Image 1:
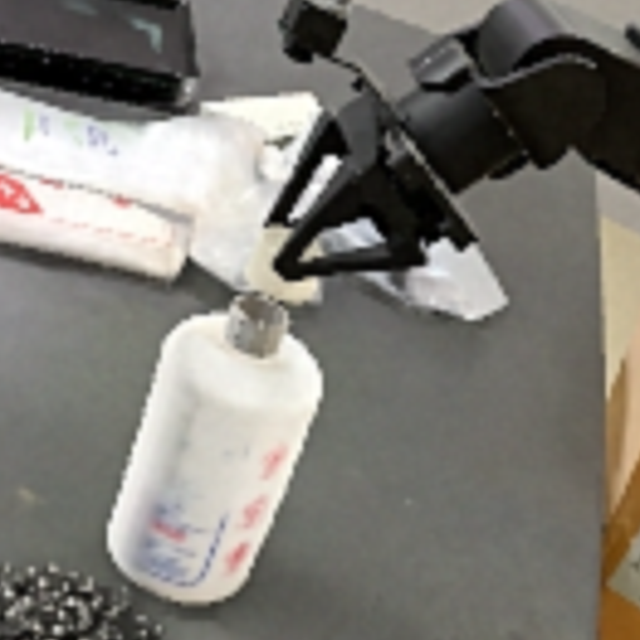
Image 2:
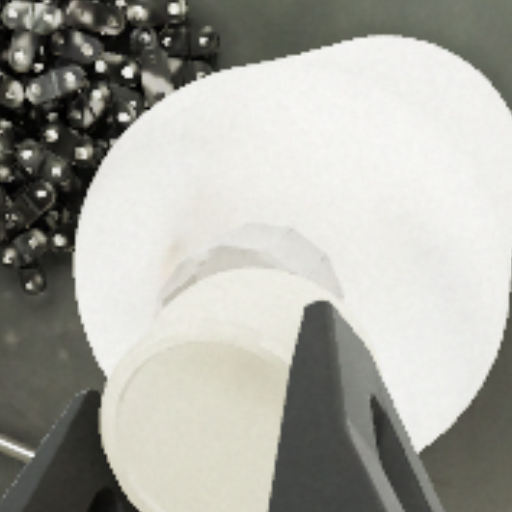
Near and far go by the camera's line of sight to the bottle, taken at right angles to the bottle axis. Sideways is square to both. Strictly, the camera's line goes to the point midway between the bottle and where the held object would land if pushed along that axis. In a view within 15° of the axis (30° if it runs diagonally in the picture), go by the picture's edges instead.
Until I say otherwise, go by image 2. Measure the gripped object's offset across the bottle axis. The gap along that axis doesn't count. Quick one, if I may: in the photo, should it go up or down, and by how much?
Up, 3 mm
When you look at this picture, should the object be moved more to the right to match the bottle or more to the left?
left
